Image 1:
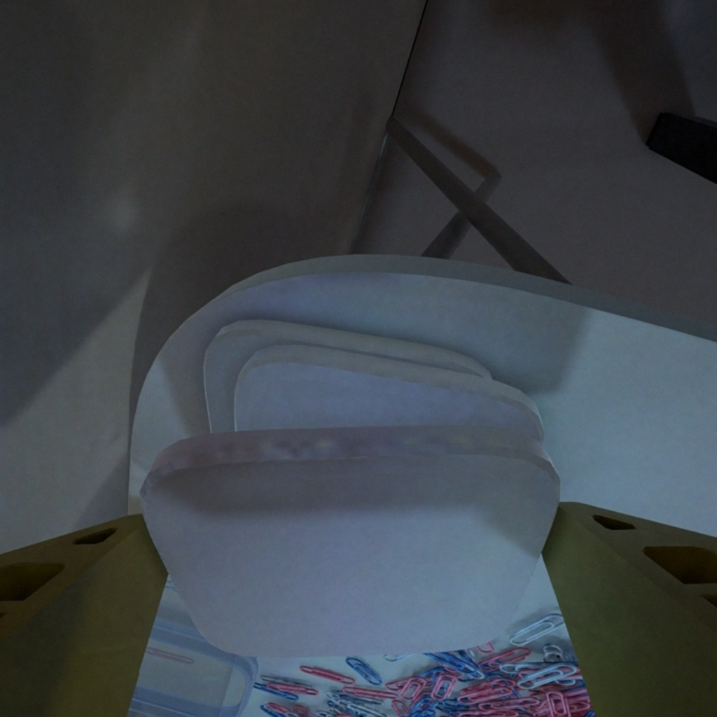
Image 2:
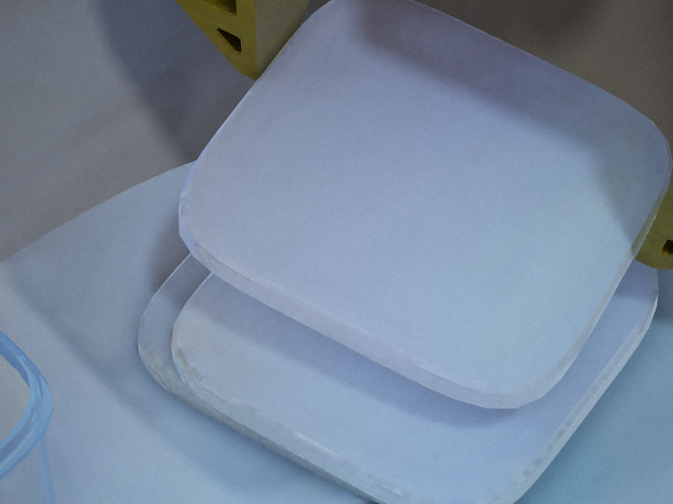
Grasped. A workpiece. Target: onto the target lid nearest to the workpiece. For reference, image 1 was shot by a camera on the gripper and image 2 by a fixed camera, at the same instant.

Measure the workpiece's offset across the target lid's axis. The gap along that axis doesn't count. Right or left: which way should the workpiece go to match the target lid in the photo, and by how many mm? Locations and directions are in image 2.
Left, 2 mm
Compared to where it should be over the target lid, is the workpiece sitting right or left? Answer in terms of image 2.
right
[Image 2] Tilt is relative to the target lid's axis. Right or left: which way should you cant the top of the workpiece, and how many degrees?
Left, 9 degrees
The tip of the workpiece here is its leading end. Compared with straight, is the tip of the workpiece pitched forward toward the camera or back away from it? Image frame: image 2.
The tip is pitched back away from the camera.
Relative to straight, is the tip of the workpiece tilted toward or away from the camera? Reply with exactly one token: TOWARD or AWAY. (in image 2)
AWAY
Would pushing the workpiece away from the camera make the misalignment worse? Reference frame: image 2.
Yes
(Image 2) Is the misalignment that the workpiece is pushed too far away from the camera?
Yes
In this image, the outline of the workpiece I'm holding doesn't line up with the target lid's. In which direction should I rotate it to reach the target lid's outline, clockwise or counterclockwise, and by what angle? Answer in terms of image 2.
Clockwise, 7°.
